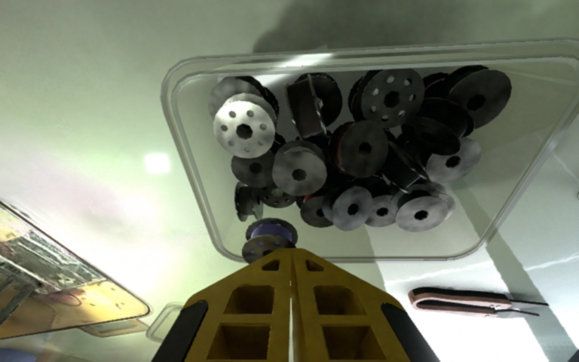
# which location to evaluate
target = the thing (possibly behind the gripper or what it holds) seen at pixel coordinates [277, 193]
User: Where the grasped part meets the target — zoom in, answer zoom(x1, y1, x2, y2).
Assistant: zoom(200, 140, 350, 290)
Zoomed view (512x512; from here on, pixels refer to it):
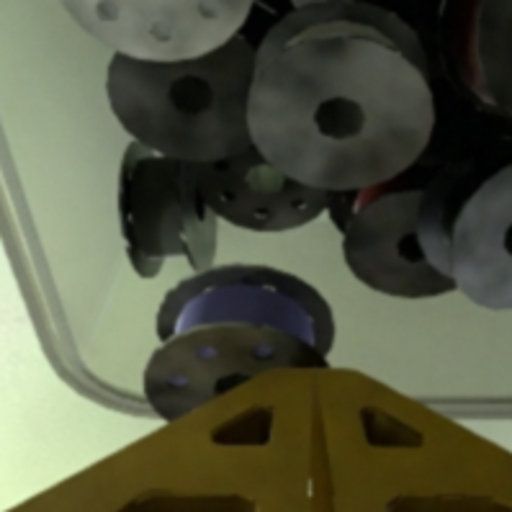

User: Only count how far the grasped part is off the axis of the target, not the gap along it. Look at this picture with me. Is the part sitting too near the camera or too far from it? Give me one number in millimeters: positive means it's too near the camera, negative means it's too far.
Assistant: +1.6 mm
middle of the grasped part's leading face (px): (246, 327)
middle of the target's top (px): (265, 179)
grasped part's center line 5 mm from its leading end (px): (242, 361)
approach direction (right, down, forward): [0.03, -0.59, 0.80]
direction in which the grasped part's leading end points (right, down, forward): [0.02, -0.59, 0.80]

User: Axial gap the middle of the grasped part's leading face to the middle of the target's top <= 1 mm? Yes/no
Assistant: no
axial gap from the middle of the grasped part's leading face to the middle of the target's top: 29.2 mm
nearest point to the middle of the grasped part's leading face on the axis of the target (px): (246, 336)
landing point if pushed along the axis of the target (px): (264, 171)
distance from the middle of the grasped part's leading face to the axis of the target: 1.6 mm
